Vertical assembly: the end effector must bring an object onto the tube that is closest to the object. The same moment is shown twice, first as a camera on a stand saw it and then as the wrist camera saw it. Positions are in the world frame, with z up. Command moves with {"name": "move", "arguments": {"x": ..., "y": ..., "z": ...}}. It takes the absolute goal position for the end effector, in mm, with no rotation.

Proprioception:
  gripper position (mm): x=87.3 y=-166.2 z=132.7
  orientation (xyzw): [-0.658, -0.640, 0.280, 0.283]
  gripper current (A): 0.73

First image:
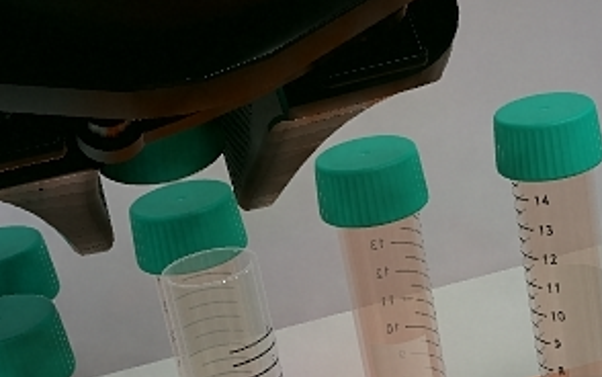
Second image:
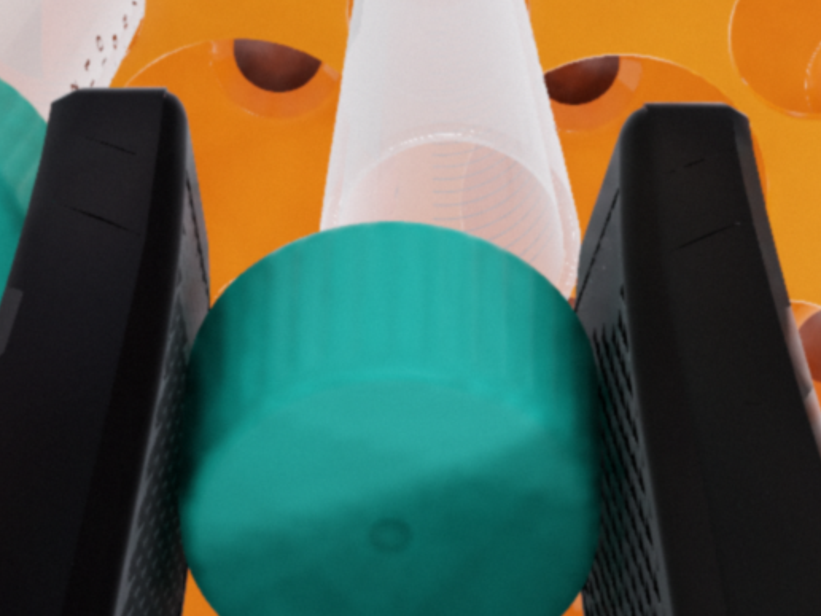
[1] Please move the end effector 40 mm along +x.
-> {"name": "move", "arguments": {"x": 127.3, "y": -166.2, "z": 132.7}}
